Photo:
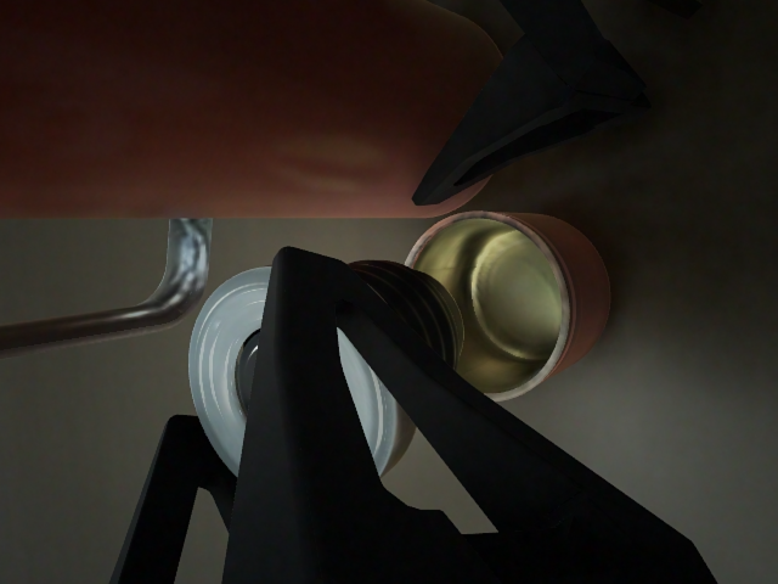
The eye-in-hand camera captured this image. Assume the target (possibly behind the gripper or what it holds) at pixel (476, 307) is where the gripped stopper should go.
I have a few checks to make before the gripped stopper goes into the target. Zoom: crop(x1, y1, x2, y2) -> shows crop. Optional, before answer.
crop(220, 50, 660, 490)
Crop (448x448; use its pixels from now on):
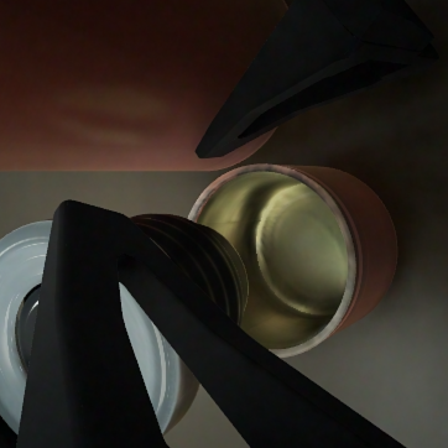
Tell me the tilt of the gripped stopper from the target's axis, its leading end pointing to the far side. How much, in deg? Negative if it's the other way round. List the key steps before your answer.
If it were straight, the gripped stopper would be seen about 35° from end-on
It's seen about 31° from end-on
Its back end leans 35 - 31 = 4° to the near side, so its leading end points to the far side
Final answer: 4
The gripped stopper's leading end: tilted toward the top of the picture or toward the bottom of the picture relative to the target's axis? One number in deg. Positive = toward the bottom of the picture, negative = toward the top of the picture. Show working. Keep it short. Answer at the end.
Leading end at (193, 281)
30 mm back along its center line: (133, 312)
If it were straight, that would be at (121, 299)
The difference has a component of 15.3 px toward the bottom of the picture
At about 4.34 px/mm, that's 15.3 / 4.34 = 3.5 mm
Its back end leans asin(3.5 / 30) = 7° that way, so its leading end points toward the top of the picture
Final answer: -7
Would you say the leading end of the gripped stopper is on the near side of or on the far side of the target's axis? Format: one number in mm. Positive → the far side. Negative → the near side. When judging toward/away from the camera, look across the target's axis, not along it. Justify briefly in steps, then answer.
Leading end at (193, 281), target at (260, 262)
Gap along the axis ≈ 46.8 mm
Pushed straight in, it lands at (274, 260)
Its miss has a component of 14.1 px to the near side
Scale that way ≈ 2.72 px/mm
Offset = 14.1 / 2.72 = 5.2 mm
Final answer: -5.2
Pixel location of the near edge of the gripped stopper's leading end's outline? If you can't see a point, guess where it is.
(246, 267)
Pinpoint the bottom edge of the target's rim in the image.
(283, 350)
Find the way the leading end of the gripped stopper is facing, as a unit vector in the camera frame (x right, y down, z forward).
[0.49, -0.20, 0.85]
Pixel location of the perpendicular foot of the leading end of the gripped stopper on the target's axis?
(178, 282)
